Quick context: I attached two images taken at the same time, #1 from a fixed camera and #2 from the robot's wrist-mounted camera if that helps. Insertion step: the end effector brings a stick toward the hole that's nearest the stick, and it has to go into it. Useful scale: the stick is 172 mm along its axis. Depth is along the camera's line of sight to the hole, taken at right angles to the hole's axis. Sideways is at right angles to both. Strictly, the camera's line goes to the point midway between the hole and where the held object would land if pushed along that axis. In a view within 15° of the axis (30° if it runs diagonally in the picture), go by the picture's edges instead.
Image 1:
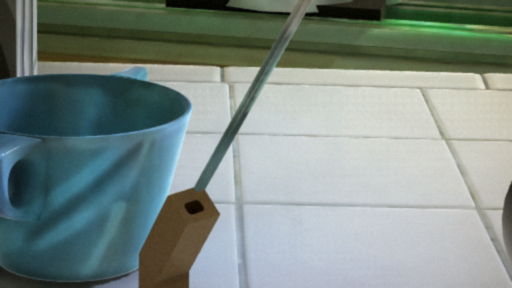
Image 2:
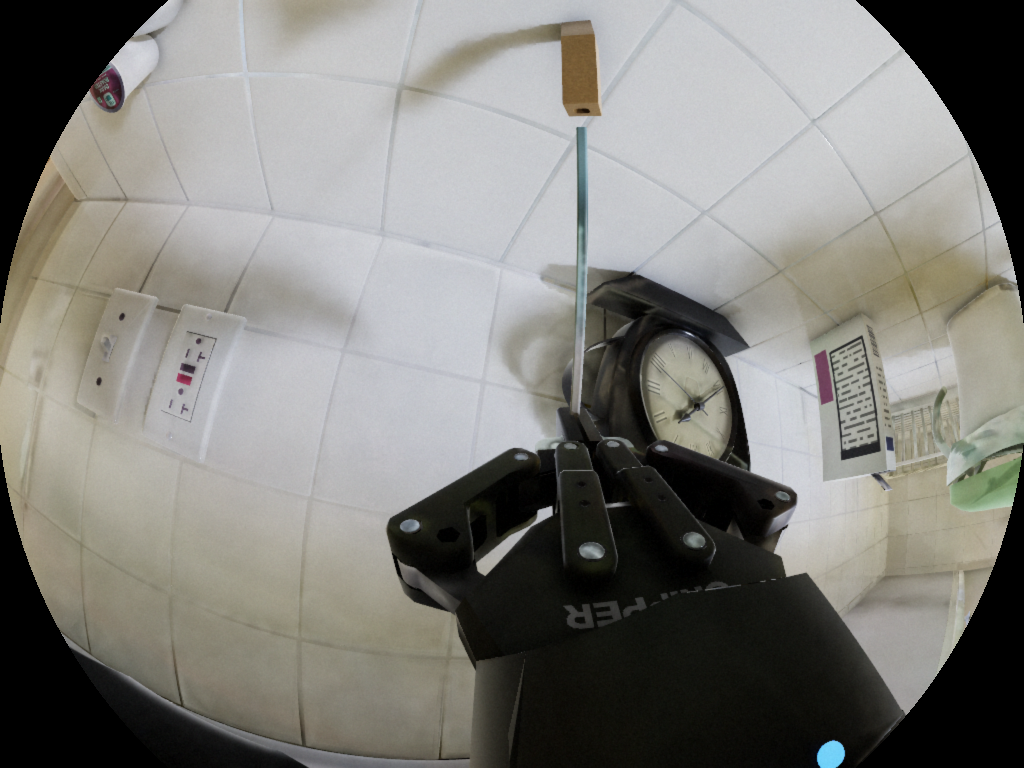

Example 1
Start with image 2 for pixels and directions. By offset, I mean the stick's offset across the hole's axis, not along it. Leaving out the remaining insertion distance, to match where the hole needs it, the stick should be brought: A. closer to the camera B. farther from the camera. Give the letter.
B
